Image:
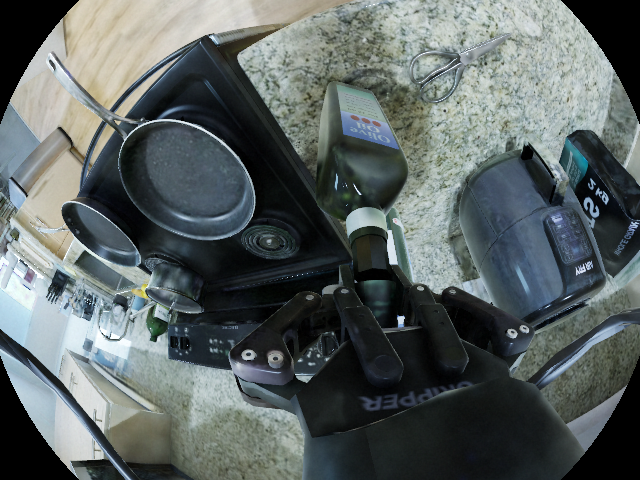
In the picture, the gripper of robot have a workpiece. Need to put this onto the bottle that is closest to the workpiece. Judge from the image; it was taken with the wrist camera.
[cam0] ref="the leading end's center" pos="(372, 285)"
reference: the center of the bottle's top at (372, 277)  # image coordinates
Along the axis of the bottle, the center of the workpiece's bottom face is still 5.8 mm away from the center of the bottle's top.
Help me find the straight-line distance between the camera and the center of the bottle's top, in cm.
15.9 cm
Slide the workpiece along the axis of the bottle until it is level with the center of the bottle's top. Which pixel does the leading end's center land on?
(371, 277)
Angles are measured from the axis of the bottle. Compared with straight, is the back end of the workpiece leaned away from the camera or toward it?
Away from the camera
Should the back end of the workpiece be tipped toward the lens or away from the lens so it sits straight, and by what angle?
Toward the lens, 13°
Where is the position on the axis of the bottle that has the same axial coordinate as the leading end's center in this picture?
(373, 285)
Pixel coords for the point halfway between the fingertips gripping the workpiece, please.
(368, 277)
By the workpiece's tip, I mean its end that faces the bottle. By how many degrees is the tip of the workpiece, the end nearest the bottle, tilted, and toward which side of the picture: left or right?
2° to the right
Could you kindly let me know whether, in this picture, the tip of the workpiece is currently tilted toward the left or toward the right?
The tip is tilted toward the right.
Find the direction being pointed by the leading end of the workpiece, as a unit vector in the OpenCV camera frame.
[0.01, -0.92, 0.40]
